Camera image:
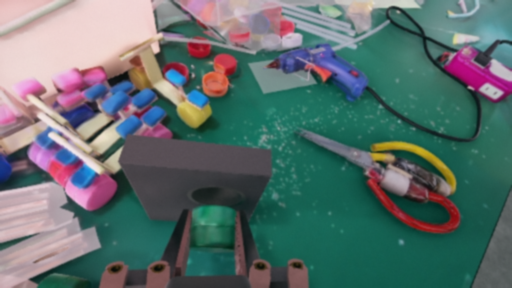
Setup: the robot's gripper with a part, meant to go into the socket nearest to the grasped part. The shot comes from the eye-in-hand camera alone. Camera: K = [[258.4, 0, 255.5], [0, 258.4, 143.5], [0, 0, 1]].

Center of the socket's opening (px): [216, 197]
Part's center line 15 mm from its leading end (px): [212, 232]
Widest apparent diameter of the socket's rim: 51 px
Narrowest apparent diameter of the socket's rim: 19 px
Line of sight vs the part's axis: 76°
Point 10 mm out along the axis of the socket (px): [215, 210]
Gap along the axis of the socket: 9.9 mm
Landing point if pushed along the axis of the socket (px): [216, 197]
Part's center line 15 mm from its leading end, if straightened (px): [212, 231]

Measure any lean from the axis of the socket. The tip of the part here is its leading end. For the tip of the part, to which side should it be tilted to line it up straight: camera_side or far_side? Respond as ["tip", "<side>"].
["tip", "far_side"]

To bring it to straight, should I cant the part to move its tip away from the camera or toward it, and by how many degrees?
Tip away from the camera, 4°

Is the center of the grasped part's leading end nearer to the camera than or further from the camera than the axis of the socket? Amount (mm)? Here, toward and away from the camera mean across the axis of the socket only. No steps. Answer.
0.0 mm
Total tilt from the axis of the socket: 4°
